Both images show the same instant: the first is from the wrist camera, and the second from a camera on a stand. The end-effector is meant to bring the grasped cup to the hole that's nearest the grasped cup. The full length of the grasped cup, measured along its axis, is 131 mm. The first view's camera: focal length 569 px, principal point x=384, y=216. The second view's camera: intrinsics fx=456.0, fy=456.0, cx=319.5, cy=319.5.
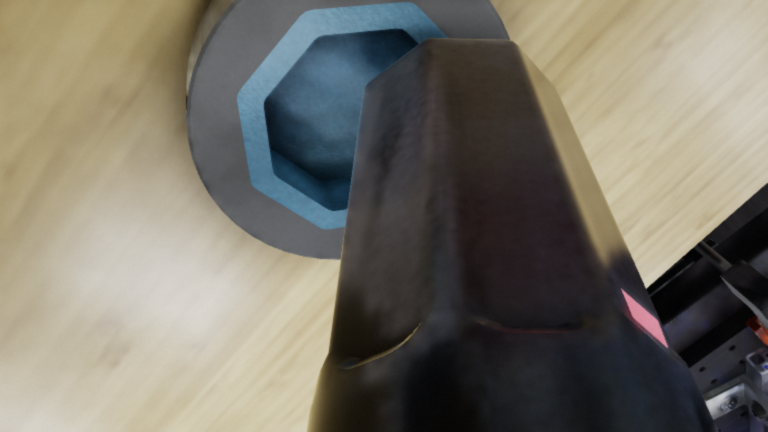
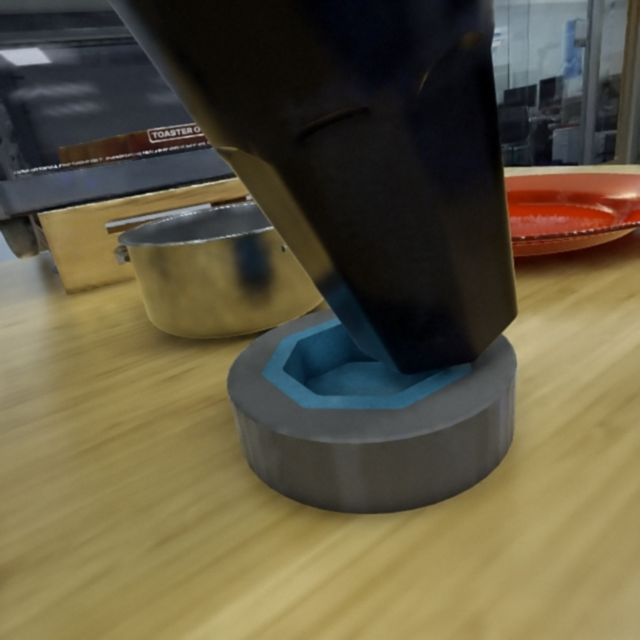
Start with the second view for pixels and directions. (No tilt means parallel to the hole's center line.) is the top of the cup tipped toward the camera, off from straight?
yes
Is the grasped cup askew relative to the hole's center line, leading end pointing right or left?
right
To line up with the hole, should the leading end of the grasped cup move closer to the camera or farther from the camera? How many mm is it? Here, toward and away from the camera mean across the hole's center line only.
4 mm closer
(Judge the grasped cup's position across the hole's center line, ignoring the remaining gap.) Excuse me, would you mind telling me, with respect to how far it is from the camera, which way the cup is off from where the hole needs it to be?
Too far from the camera
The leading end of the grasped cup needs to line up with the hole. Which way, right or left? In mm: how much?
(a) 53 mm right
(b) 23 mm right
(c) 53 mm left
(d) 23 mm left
d
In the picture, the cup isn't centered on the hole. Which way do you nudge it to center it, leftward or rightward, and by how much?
Leftward, 23 mm
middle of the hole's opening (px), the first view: x=363, y=127
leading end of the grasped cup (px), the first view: x=455, y=114
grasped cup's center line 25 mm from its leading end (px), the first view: x=465, y=185
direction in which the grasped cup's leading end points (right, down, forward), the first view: [-0.02, -0.80, 0.60]
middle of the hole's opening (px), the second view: x=365, y=352
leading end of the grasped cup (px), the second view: x=433, y=314
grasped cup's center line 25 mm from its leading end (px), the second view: x=410, y=255
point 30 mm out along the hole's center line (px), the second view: x=356, y=268
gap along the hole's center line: 11 mm
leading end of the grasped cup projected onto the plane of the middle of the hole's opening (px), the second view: x=434, y=343
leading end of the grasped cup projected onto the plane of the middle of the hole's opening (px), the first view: x=441, y=99
